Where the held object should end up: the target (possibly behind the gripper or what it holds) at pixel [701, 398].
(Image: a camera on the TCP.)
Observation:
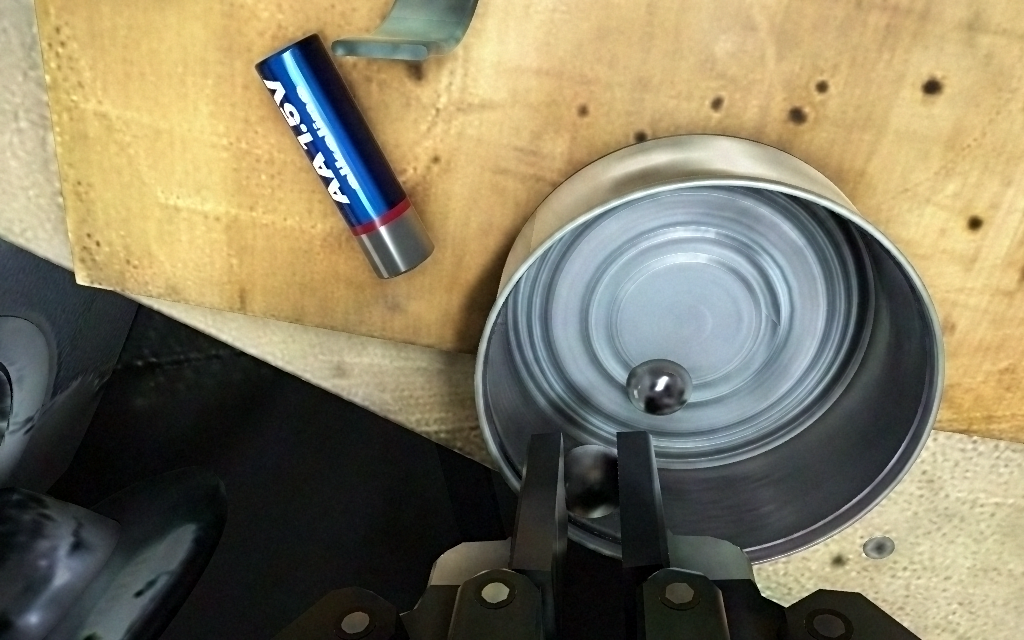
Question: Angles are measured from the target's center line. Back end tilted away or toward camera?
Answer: toward

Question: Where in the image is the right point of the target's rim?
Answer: [937, 378]

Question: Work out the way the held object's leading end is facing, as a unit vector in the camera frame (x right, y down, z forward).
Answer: [0.10, -0.27, 0.96]

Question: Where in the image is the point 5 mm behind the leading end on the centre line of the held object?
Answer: [590, 490]

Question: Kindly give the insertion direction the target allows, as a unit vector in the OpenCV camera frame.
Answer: [0.08, -0.45, 0.89]

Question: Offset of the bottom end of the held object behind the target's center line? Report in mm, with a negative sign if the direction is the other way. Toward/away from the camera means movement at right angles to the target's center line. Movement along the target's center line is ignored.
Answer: 12.4

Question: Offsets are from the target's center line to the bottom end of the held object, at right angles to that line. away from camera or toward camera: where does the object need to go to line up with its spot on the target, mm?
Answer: toward camera, 12.4 mm

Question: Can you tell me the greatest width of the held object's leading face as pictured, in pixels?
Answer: 75

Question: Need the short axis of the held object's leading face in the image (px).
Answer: 69

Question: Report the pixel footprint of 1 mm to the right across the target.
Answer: 5.4

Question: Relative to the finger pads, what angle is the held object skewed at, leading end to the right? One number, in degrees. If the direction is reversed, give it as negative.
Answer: 0

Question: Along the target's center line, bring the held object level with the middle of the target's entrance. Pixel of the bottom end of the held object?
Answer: [590, 461]

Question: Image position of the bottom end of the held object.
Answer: [590, 478]

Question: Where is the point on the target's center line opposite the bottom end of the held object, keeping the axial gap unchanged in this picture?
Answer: [705, 415]

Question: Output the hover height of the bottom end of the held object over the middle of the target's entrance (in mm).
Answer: 5.6
